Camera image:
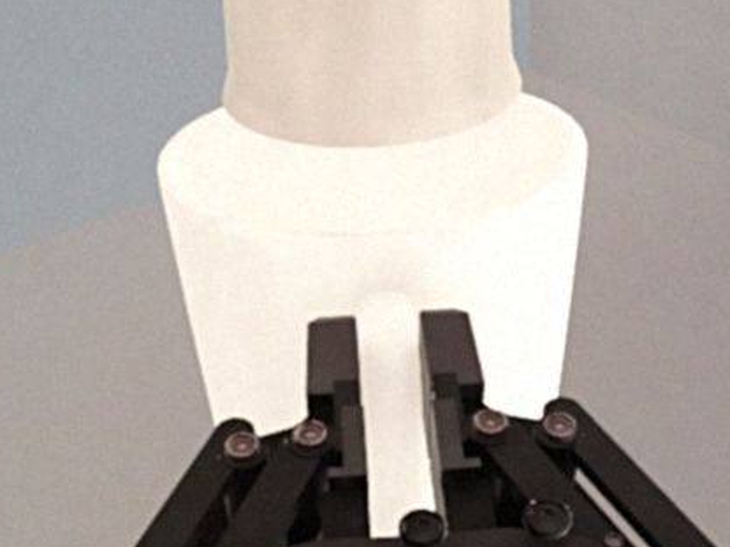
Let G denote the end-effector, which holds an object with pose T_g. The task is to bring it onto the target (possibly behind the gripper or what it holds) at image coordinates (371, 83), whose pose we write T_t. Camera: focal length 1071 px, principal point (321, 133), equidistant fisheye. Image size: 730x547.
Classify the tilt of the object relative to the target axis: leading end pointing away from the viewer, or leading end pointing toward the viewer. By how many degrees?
4° away

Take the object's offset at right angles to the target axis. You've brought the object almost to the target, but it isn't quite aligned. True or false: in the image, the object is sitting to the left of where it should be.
True

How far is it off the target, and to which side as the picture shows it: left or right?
0.7 mm to the left
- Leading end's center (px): (371, 142)
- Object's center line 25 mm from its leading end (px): (377, 247)
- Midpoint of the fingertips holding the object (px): (386, 333)
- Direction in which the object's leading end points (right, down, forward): [-0.07, -0.93, -0.35]
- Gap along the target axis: 13.7 mm
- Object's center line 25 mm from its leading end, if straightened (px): (377, 243)
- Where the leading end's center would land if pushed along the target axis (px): (367, 83)
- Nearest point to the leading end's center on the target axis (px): (374, 143)
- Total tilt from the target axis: 4°
